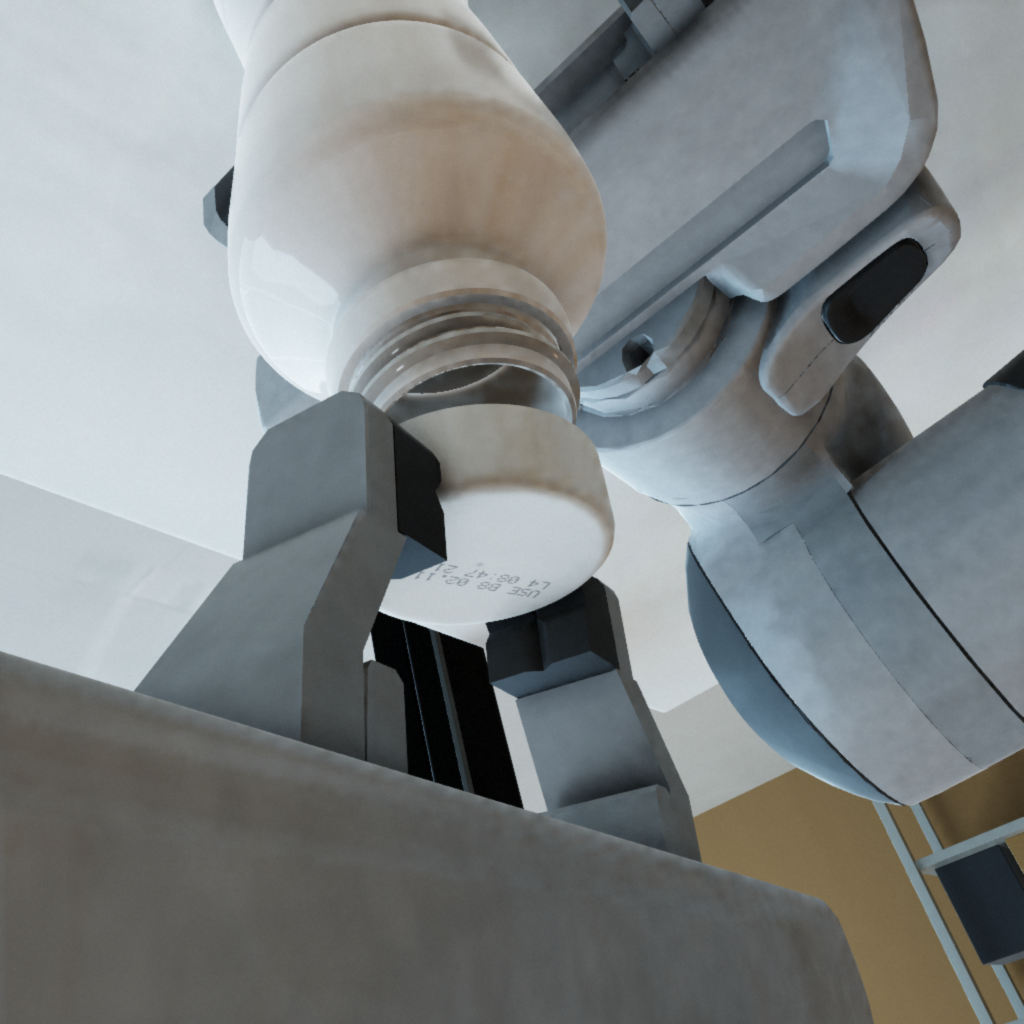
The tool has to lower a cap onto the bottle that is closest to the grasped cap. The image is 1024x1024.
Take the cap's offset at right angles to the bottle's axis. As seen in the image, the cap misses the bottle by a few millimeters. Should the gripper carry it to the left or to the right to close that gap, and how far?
To the right, 2.4 mm

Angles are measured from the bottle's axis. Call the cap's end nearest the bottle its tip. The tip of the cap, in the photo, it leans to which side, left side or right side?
right

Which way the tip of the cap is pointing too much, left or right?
It points too much to the right.

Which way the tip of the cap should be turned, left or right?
It should be turned to the left.

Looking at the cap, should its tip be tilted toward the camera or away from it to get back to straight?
away

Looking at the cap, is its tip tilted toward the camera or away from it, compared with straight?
toward
